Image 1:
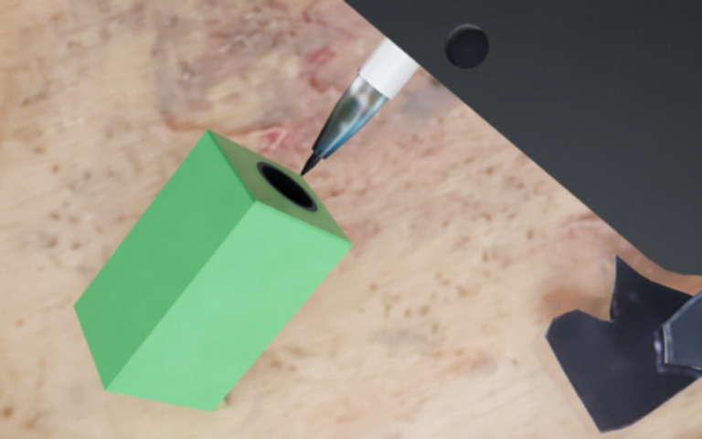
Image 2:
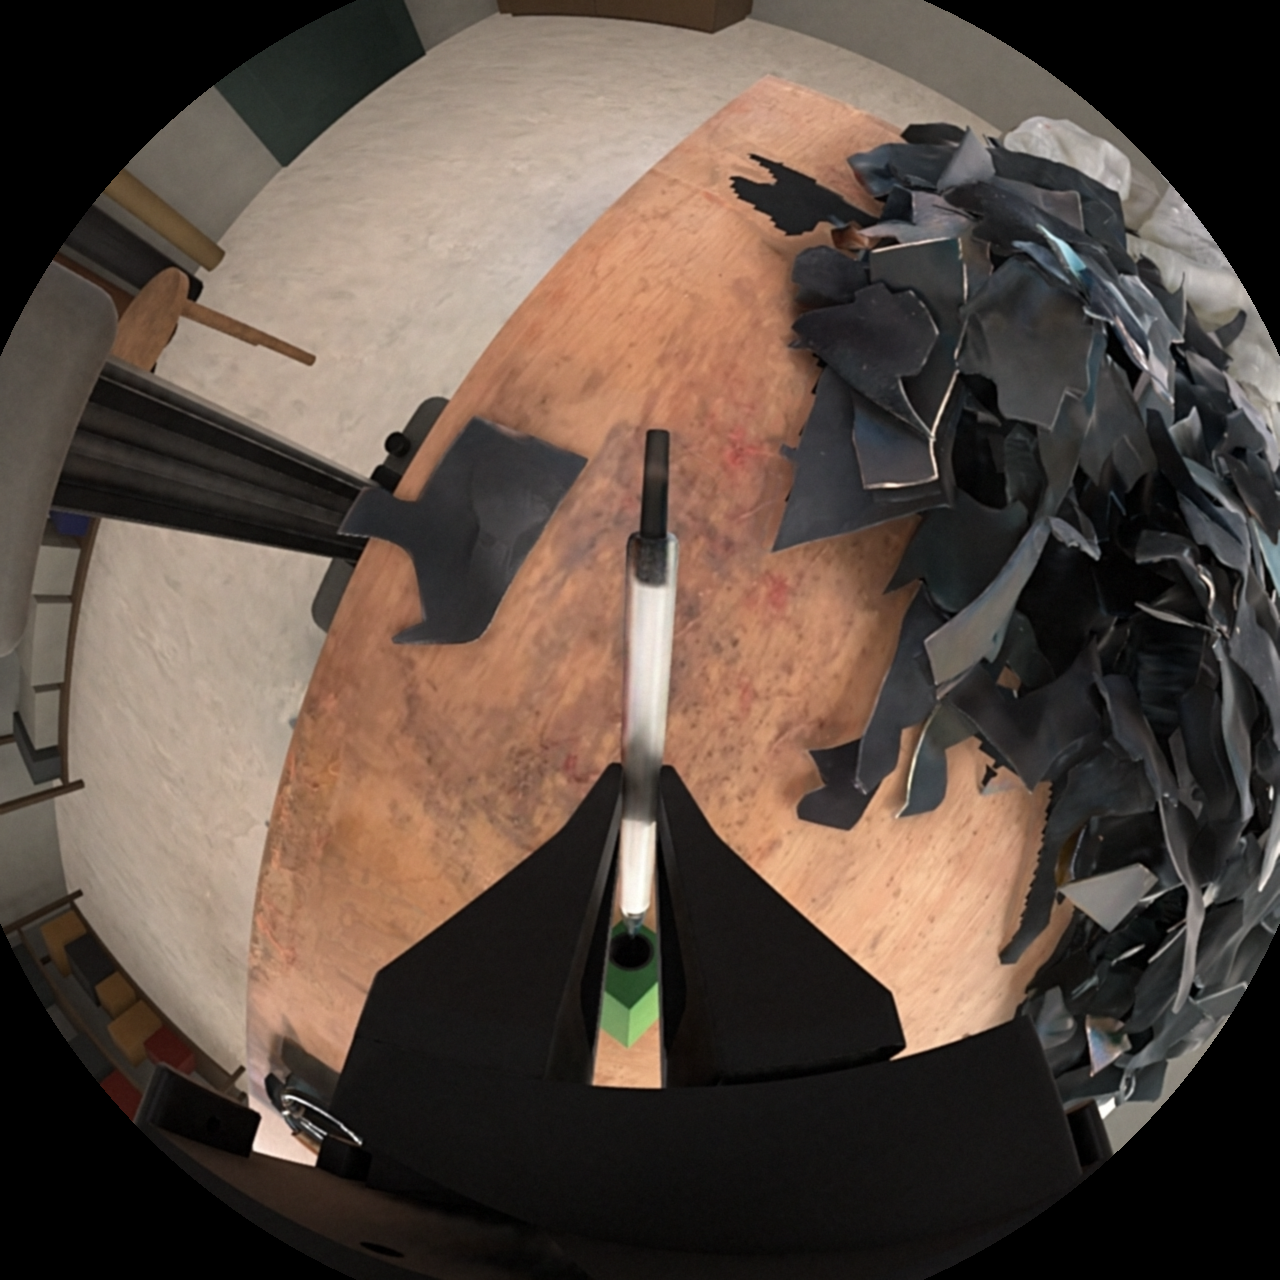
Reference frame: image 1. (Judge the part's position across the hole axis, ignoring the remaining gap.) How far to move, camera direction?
3.3 mm toward the camera.

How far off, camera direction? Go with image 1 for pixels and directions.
3.3 mm too far from the camera.

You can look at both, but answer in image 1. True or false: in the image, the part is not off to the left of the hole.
True

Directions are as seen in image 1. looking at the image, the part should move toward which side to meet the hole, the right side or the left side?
the left side
